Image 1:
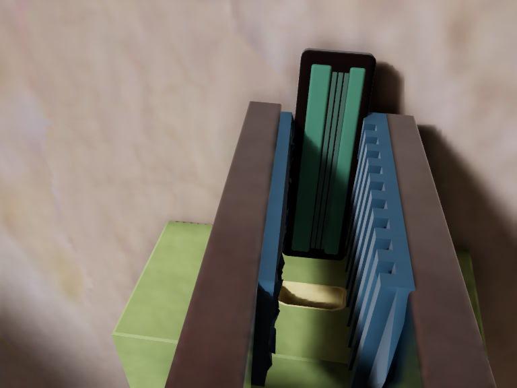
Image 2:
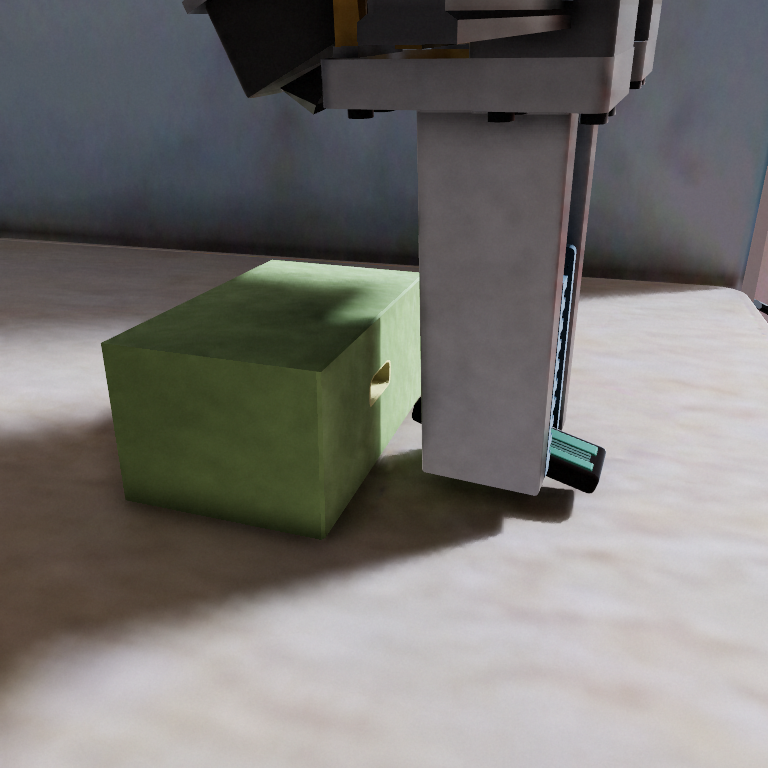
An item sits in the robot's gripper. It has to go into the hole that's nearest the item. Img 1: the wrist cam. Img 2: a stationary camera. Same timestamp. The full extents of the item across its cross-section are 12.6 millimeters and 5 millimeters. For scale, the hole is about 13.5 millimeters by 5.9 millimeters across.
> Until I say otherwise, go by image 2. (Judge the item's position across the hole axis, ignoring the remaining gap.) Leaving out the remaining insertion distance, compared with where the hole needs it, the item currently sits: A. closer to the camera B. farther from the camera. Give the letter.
B
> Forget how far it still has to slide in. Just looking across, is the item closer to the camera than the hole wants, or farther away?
farther away
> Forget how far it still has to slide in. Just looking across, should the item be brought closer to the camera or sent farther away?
closer
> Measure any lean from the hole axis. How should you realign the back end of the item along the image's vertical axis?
Tilt it up
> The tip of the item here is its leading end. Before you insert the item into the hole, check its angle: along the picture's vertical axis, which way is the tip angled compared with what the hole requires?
Up
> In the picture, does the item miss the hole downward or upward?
It misses downward in the picture.
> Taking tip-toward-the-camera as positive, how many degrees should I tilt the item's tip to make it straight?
-2 degrees
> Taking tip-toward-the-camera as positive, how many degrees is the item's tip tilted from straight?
2 degrees
